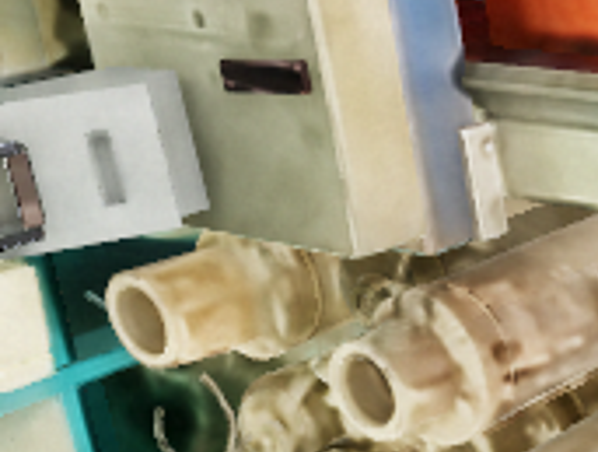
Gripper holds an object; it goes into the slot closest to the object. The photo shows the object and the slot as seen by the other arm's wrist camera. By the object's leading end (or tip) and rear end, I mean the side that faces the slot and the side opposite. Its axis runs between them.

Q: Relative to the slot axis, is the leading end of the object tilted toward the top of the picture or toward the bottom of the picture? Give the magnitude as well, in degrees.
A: Can't tell exactly from this view: somewhere between 14° up and 15° down. A closer look or another angle would help.
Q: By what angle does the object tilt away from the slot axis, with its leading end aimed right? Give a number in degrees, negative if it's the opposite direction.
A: -3
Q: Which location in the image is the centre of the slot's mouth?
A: x=23, y=182
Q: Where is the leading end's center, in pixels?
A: x=23, y=186
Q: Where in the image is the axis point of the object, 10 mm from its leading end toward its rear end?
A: x=24, y=190
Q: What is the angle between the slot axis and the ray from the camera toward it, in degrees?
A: 11°
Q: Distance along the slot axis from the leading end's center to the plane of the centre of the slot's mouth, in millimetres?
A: Hard to tell from nearly end-on: about 0 to 87 mm. A look from the side would settle it.
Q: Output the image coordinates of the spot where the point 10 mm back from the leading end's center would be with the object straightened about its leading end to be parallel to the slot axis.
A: x=23, y=190
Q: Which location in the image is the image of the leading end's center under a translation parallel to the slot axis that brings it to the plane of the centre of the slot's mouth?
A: x=24, y=182
